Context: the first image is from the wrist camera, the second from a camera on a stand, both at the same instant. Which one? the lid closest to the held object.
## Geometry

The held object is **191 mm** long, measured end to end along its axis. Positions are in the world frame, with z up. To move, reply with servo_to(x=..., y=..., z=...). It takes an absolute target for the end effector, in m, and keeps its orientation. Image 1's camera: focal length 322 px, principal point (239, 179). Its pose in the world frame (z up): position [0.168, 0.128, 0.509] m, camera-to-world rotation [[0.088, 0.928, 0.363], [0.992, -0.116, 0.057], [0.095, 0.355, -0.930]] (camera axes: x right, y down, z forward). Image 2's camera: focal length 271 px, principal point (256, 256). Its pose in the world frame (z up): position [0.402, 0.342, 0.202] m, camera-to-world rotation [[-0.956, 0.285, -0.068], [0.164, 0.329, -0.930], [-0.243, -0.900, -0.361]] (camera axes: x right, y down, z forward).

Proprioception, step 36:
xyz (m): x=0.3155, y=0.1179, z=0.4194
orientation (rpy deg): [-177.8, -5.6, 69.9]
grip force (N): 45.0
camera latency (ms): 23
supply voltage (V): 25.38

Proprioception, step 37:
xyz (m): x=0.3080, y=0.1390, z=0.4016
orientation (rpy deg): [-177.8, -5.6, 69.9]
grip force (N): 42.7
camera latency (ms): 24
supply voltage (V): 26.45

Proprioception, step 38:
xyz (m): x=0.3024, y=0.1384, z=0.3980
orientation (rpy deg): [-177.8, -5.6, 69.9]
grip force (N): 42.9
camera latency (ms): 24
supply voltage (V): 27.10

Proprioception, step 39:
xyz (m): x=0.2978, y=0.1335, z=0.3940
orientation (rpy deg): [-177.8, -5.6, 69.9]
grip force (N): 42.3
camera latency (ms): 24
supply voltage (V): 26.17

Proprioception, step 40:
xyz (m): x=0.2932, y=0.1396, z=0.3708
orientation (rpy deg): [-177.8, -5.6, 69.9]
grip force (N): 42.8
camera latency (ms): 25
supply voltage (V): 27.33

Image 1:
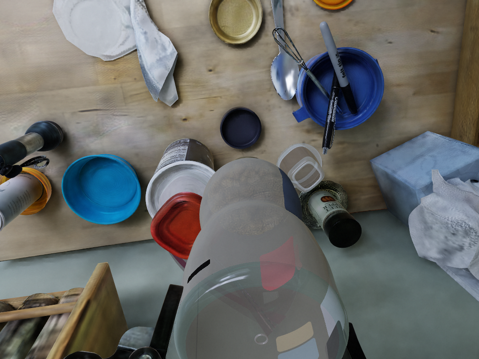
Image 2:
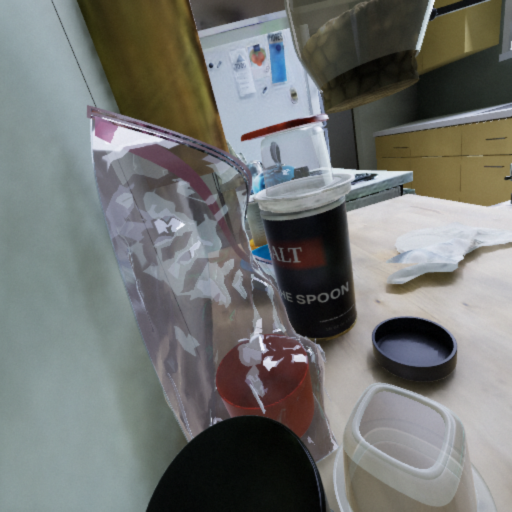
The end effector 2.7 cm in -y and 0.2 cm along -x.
servo_to(x=0.2912, y=0.1126, z=0.3708)
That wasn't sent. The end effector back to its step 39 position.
servo_to(x=0.2978, y=0.1335, z=0.3940)
